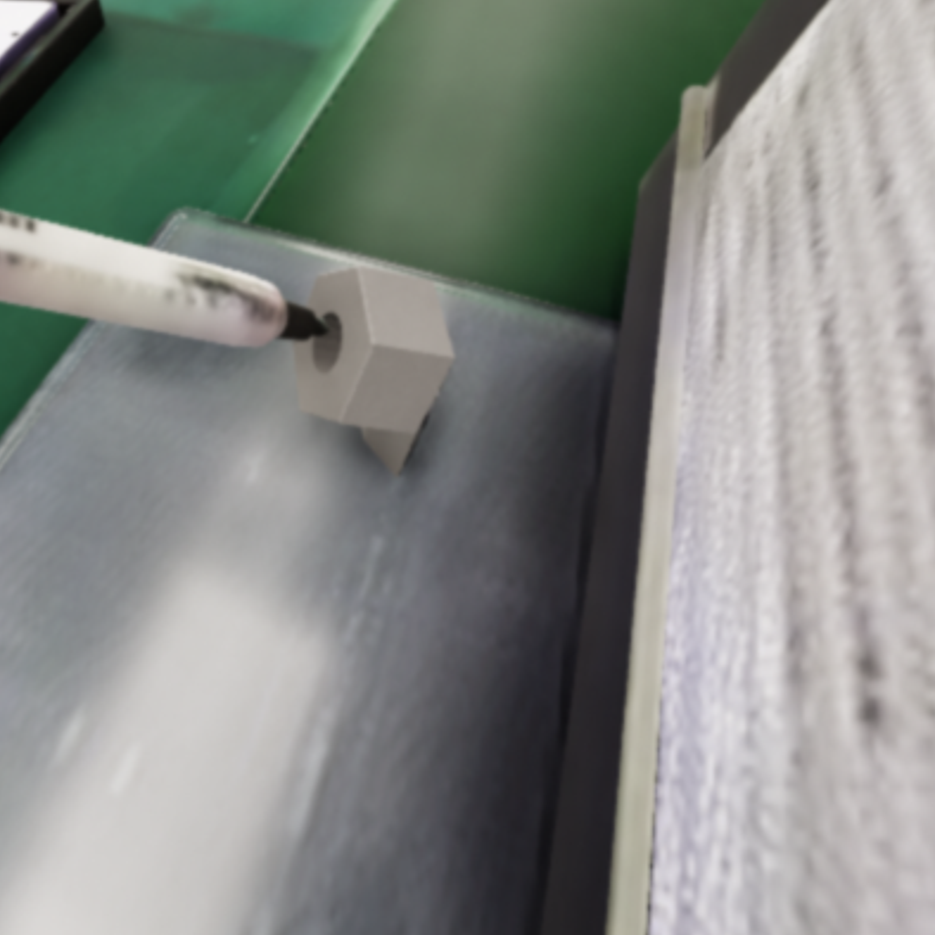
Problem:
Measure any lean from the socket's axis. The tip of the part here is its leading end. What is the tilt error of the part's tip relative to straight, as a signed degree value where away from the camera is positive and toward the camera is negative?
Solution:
+13°

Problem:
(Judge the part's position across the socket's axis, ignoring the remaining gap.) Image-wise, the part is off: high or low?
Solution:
High

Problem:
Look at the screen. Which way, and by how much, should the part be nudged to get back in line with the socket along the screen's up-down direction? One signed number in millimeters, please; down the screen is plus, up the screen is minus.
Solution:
+3.1 mm

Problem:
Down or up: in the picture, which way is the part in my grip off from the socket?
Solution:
up

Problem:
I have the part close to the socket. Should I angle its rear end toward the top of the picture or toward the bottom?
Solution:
Bottom
